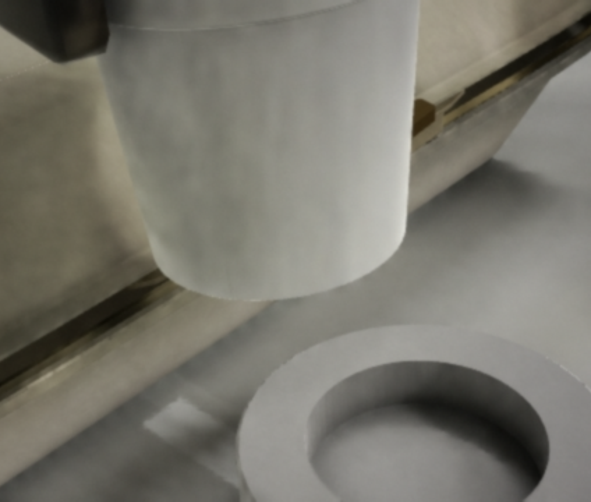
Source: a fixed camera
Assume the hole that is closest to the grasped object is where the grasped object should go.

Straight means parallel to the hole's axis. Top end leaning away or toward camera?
away
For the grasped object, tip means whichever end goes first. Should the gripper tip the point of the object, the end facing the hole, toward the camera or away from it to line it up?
Away from it
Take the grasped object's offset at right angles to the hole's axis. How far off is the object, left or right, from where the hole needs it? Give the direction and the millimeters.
21.8 mm left
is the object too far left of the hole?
yes
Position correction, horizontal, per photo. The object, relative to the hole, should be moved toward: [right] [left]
Right
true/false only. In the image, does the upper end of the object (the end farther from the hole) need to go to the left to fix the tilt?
false
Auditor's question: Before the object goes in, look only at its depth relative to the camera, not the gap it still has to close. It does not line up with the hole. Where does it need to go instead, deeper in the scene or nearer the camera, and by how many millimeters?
Deeper in the scene, 2.6 mm
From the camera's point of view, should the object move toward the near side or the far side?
Toward the far side.
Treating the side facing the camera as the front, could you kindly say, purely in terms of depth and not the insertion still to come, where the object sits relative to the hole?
In front of it
